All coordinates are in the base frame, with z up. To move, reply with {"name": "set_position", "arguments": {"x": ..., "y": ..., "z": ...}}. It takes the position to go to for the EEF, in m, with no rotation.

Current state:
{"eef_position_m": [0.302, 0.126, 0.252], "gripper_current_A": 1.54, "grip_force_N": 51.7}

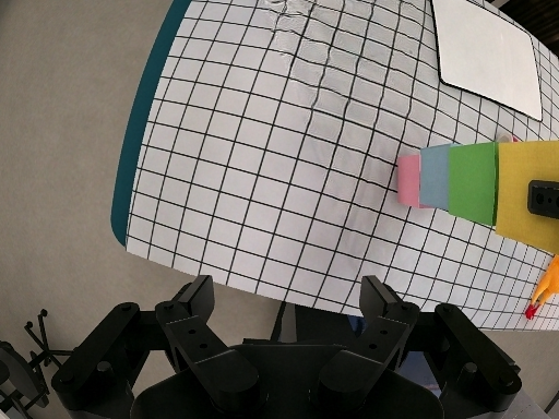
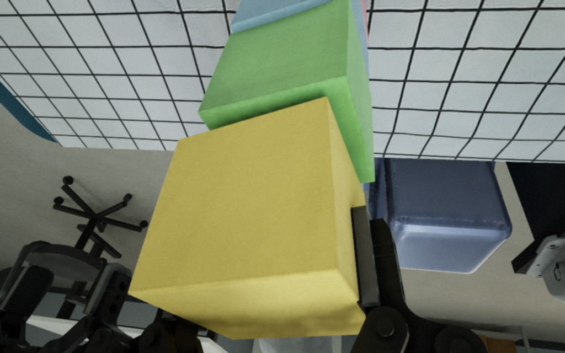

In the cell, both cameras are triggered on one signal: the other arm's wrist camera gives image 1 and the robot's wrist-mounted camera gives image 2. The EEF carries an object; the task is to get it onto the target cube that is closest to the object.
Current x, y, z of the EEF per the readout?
[0.302, 0.126, 0.252]
